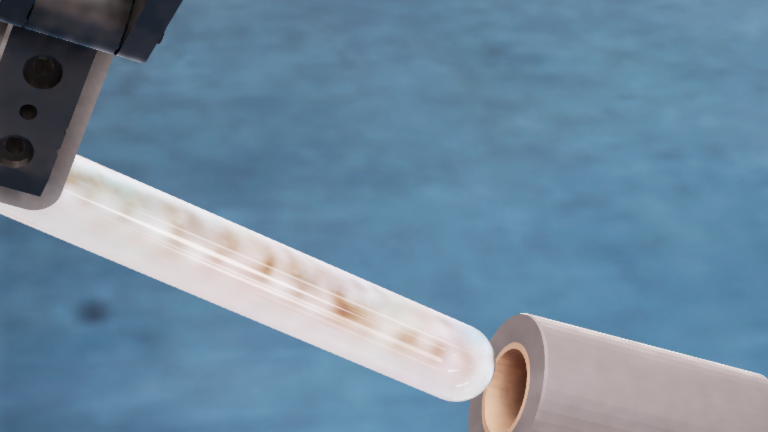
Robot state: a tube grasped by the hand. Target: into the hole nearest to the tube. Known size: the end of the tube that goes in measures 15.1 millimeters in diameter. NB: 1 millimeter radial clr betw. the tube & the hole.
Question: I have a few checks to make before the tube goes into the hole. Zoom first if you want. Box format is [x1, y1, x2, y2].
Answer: [220, 2, 650, 432]
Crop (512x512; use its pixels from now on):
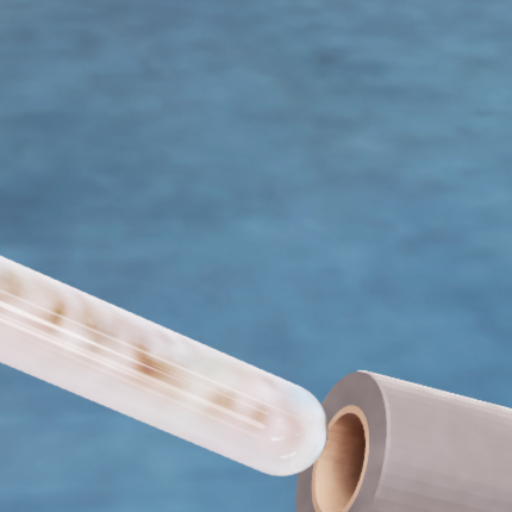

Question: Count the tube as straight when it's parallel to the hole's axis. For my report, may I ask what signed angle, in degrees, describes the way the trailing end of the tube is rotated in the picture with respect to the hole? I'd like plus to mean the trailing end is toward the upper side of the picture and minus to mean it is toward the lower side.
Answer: +8°

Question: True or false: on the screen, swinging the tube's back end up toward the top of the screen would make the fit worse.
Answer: True

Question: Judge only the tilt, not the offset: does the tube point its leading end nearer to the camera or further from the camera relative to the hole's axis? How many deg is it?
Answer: 0°

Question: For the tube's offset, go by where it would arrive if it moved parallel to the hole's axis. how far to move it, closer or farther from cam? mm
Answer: farther, 0.7 mm

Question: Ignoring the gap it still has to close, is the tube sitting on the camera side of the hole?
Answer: Yes

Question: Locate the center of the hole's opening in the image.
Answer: (339, 464)

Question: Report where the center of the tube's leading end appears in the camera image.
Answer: (320, 445)

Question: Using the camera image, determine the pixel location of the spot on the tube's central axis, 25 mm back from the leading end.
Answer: (189, 389)

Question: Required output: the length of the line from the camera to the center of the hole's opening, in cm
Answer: 42.2 cm

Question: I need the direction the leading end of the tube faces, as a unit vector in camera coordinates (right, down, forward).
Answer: [0.85, 0.38, 0.35]

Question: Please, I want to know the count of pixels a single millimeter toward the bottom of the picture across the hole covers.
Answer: 6.1

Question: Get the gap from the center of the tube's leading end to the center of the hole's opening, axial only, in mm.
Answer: 4.5 mm

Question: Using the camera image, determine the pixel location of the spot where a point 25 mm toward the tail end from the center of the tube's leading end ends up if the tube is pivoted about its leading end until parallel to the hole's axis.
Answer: (182, 411)

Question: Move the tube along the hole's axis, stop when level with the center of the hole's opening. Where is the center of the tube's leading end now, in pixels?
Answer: (344, 451)
